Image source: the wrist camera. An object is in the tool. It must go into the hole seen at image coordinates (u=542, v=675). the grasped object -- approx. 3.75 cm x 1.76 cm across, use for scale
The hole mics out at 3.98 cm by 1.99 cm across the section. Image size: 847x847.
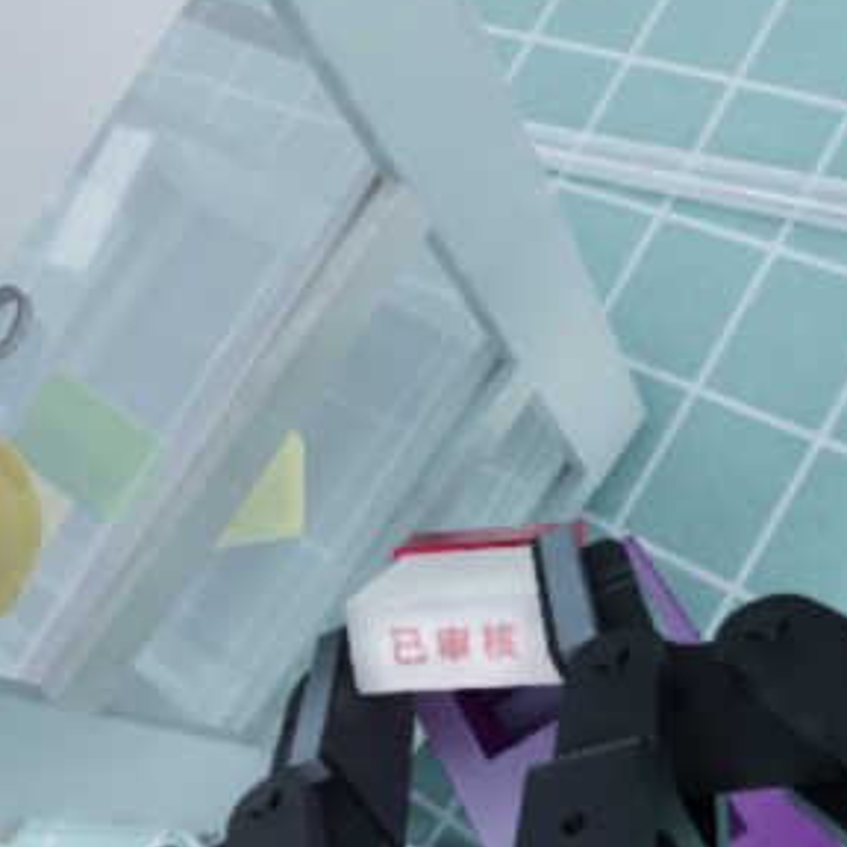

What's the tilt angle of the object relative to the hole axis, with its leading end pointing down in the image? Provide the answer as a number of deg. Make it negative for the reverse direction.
-28.3
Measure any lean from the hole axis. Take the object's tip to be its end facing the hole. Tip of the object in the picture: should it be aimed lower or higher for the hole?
lower
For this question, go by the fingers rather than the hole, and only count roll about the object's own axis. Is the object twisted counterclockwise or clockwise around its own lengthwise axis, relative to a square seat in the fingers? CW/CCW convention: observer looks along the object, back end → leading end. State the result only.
clockwise
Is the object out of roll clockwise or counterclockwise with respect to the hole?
clockwise
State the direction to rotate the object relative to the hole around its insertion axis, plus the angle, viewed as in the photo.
counterclockwise, 30.2°
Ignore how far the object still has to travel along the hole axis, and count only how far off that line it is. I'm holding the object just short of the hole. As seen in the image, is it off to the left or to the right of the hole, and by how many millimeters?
To the left, 6.5 mm
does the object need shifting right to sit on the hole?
yes
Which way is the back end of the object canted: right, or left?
It's canted right.
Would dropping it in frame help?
Yes
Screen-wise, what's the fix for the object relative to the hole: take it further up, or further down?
Take it further down on the screen.
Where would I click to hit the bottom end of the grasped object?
(501, 567)
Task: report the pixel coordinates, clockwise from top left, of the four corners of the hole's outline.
(447, 685), (597, 589), (645, 664), (488, 762)
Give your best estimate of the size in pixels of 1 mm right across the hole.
4.4
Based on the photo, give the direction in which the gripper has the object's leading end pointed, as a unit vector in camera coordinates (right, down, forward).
[0.15, -0.23, 0.96]
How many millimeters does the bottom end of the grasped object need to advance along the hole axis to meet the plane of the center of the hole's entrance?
8.4 mm
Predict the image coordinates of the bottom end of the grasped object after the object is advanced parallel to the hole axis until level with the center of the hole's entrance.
(513, 577)
